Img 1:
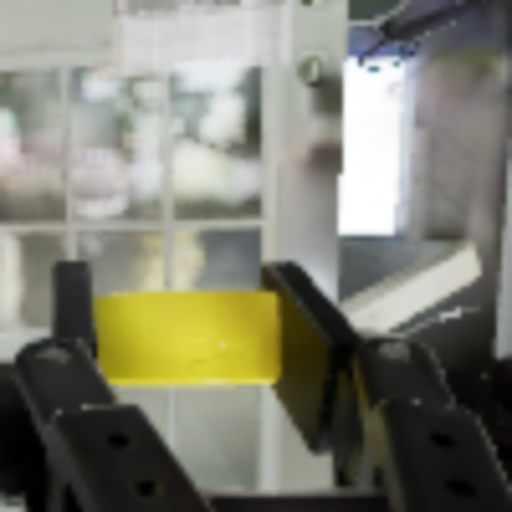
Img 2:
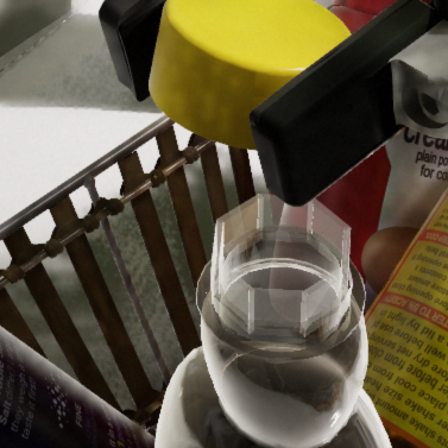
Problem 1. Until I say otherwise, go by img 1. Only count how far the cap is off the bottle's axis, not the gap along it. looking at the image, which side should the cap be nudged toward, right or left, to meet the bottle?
right
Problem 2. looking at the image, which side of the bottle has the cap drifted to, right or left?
left
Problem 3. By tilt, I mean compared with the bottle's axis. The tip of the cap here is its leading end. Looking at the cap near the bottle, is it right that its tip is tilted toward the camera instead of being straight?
No
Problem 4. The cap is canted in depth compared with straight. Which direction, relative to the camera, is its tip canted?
Away from the camera
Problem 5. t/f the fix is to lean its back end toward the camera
false
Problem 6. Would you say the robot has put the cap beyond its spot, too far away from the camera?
Yes
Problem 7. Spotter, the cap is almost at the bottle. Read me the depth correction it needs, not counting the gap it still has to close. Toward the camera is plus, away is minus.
+7.8 mm
